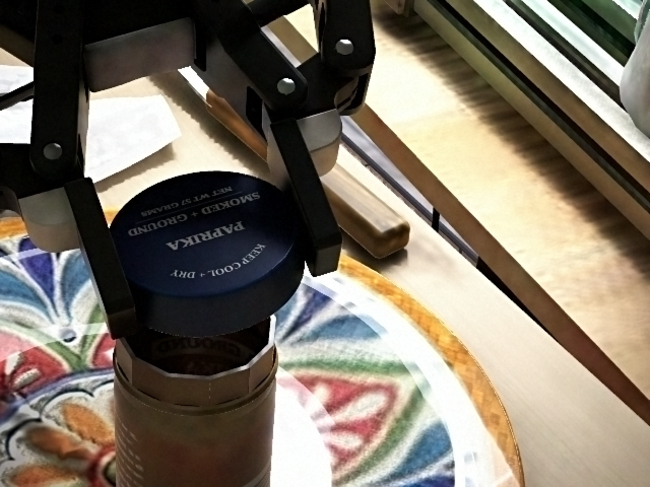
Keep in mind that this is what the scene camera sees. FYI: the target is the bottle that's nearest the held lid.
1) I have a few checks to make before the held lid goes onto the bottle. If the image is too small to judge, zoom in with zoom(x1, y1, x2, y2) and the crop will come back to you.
zoom(80, 140, 380, 440)
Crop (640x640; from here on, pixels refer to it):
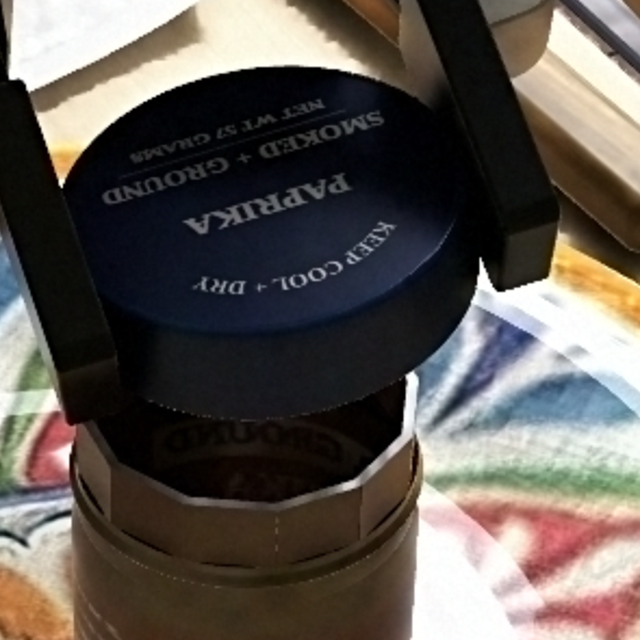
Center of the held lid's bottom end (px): (275, 274)
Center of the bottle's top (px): (248, 393)
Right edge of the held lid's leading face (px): (480, 259)
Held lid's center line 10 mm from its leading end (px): (265, 214)
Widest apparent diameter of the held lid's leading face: 412 px
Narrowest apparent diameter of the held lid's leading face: 273 px
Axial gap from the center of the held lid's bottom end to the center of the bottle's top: 25.9 mm
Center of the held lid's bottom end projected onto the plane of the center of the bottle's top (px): (269, 430)
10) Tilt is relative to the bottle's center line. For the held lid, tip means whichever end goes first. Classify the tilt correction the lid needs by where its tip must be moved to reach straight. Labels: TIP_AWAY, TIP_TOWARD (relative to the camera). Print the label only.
TIP_TOWARD
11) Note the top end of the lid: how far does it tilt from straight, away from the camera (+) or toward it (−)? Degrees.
-3°
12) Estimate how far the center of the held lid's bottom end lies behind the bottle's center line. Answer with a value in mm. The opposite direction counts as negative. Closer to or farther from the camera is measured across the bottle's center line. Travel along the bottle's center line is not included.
-7.0
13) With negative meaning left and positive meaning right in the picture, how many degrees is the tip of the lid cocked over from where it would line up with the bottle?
8°
